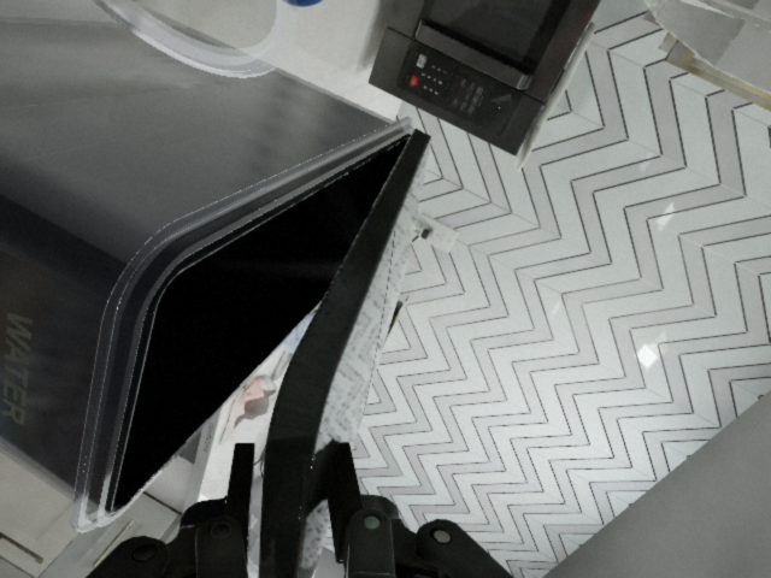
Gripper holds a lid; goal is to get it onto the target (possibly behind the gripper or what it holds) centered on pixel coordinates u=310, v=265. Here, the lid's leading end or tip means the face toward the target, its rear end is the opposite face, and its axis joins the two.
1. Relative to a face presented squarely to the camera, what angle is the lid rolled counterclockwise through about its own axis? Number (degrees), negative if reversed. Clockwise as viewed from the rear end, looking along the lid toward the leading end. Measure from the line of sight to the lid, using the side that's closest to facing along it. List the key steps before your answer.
Across its leading end, its midline runs from (348,396) to (379,192)
Square to the camera, that would run from (334,426) to (389,188)
So it's rolled about 34° counterclockwise
Final answer: 34
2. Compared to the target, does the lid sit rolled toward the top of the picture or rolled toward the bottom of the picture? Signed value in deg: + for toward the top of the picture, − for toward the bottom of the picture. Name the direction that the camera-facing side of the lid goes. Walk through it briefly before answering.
Across its leading end, its midline runs from (348,396) to (379,192)
Matched to the target, that would run from (346,400) to (381,189)
So it's rolled about 4° toward the bottom of the picture
Final answer: -4
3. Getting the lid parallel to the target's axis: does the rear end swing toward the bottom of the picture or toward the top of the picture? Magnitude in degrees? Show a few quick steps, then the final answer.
Leading end at (362,306)
10 mm back along its center line: (379,310)
If it were straight, that would be at (378,314)
The difference has a component of 4.8 px toward the top of the picture
At about 1.84 px/mm, that's 4.8 / 1.84 = 2.6 mm
Its rear end leans asin(2.6 / 10) = 15° that way, so its leading end points toward the bottom of the picture
Final answer: down, 15°
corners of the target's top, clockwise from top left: (147,268), (419,123), (358,265), (90,550)
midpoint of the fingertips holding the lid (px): (293,464)
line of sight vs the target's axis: 77°
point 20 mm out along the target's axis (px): (341,282)
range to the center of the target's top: 29.9 cm
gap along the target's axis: 35.9 mm
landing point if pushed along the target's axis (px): (304,275)
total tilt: 15°
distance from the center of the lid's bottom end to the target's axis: 6.1 mm
